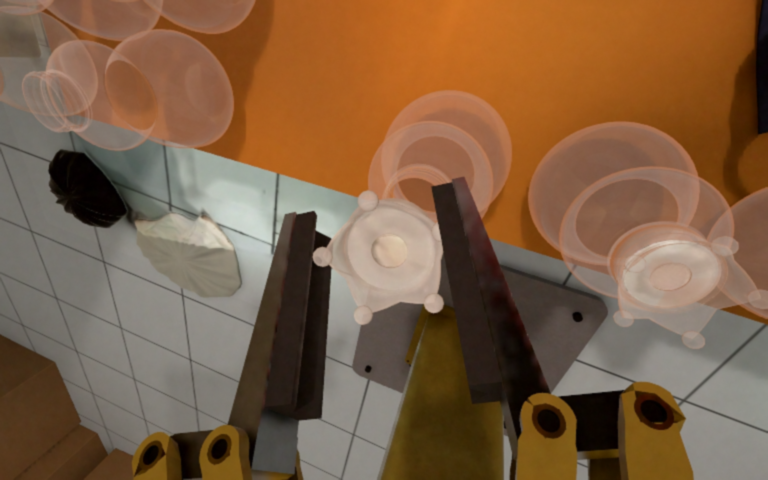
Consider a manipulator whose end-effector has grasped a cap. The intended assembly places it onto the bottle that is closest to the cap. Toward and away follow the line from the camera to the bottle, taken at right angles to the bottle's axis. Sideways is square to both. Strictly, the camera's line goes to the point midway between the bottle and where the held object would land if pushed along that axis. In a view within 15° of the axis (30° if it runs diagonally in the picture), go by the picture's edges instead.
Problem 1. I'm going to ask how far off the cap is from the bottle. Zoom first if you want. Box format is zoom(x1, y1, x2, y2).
zoom(320, 120, 520, 320)
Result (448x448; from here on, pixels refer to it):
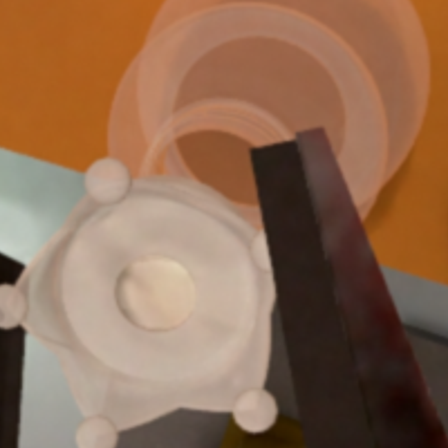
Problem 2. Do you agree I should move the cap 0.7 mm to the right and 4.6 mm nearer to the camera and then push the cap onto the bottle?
Not yet. Swing the cap's back end 4° to the left and 14° further from the camera, pivoting on its leading end. Then make that move, and slide it straight on.
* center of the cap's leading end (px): x=164, y=270
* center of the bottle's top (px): x=211, y=199
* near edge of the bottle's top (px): x=251, y=133
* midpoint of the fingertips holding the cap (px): x=129, y=208
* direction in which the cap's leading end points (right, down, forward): [0.13, -0.29, 0.95]
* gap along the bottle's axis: 30.6 mm
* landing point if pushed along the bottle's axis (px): x=199, y=212
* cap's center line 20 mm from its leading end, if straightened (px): x=133, y=319
